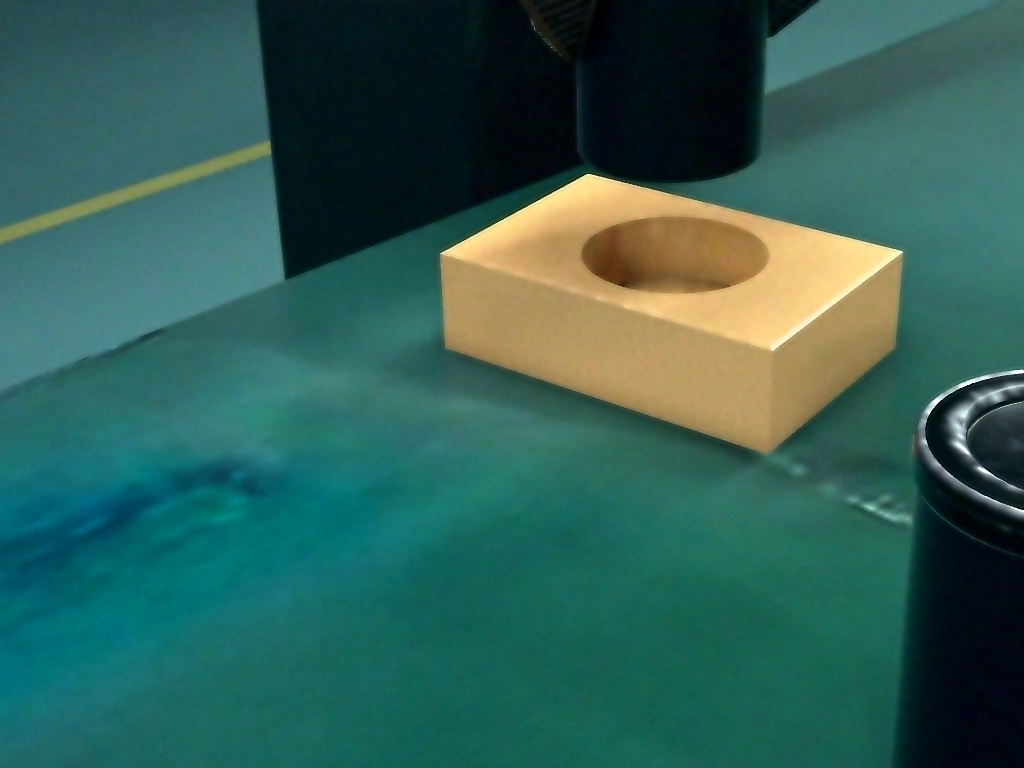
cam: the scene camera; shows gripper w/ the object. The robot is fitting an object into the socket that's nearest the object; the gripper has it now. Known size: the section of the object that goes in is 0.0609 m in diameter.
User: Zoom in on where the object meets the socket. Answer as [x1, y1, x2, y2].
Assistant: [420, 0, 870, 450]
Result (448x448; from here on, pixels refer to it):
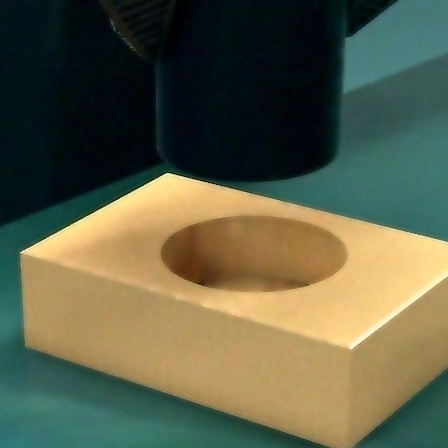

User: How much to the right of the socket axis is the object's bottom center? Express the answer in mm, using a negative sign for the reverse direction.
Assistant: -2
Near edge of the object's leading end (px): (247, 182)
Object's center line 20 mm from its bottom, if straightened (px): (249, 90)
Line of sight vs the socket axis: 65.8°
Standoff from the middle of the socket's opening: 33 mm
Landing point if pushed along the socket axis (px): (247, 238)
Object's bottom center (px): (248, 147)
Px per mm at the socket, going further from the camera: 1.2
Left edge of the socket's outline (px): (160, 251)
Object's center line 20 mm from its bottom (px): (249, 90)
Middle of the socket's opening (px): (253, 252)

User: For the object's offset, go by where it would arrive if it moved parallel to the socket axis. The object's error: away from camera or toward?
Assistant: Away from the camera.

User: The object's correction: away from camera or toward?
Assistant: Toward the camera.
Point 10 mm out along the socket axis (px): (254, 224)
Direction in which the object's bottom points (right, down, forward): [0.03, 0.87, 0.48]
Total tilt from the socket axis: 0.5°
